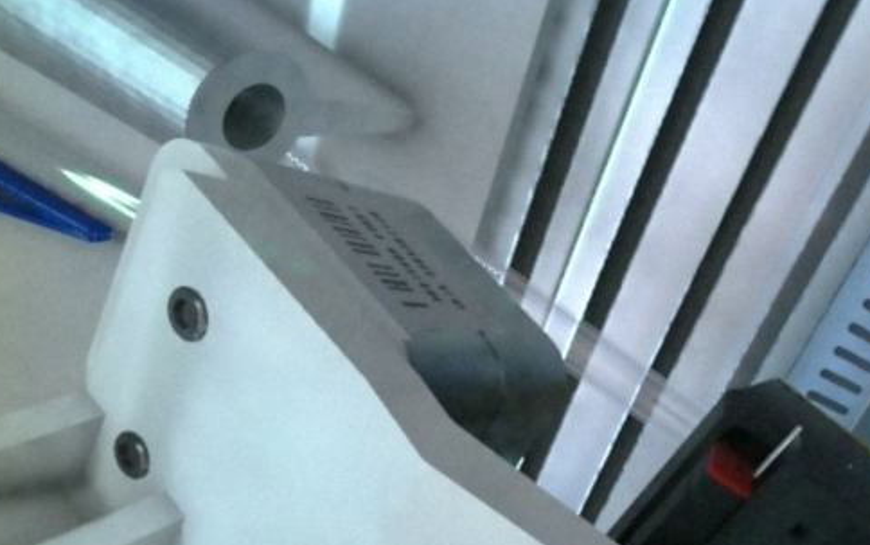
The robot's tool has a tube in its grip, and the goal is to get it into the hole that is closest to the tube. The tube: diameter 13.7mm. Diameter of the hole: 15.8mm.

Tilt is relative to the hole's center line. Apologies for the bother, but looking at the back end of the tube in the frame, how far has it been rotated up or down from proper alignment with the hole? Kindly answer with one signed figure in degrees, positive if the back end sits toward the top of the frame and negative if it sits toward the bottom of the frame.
-3°
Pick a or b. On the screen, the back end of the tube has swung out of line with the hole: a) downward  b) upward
a
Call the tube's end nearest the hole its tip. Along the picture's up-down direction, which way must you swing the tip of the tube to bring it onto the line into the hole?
Downward
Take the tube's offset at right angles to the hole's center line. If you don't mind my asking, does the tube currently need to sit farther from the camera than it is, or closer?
closer
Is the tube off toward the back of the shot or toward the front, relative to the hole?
Toward the back
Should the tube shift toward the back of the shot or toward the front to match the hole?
Toward the front
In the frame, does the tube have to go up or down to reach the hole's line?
It has to go up in the frame.
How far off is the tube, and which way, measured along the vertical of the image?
2.3 mm toward the bottom
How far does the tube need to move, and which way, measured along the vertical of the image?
2.3 mm toward the top
